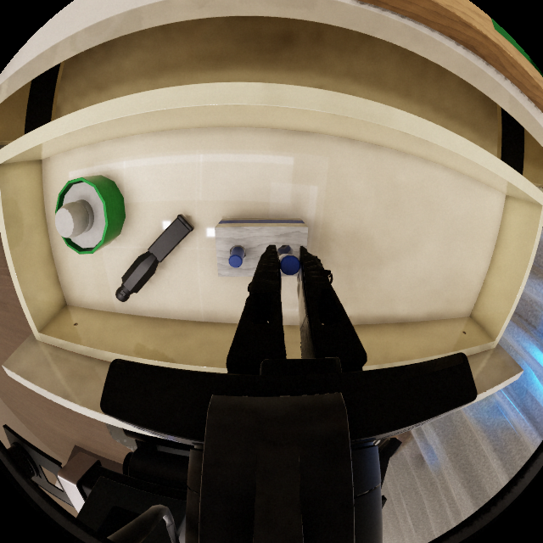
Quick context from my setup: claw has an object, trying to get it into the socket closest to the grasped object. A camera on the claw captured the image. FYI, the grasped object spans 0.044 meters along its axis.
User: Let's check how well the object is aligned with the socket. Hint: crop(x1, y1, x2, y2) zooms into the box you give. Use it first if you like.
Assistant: crop(230, 220, 330, 320)
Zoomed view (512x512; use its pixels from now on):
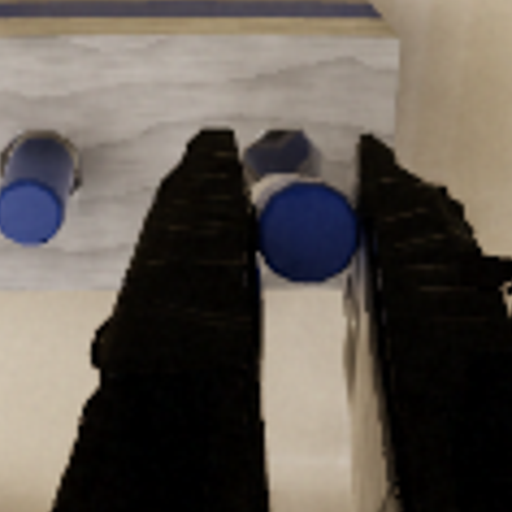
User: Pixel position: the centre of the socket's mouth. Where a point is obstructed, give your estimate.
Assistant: (282,167)
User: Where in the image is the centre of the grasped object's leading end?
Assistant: (280,210)
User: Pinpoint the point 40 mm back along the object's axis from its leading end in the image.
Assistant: (305,230)
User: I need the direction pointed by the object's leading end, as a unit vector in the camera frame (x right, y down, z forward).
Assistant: [0.00, -0.09, 1.00]
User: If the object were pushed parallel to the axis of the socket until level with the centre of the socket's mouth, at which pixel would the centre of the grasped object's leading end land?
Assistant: (268,164)
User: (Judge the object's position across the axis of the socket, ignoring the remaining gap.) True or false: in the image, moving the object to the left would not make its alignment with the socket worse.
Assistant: False
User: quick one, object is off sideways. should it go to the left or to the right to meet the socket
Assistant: to the right
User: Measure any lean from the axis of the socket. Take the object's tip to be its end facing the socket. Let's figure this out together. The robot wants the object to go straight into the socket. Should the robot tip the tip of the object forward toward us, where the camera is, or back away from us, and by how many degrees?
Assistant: Forward toward us, 19 degrees.
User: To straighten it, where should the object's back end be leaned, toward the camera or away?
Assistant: It should be leaned away from the camera.
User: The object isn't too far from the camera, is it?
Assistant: No, it isn't.
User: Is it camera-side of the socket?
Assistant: Yes.
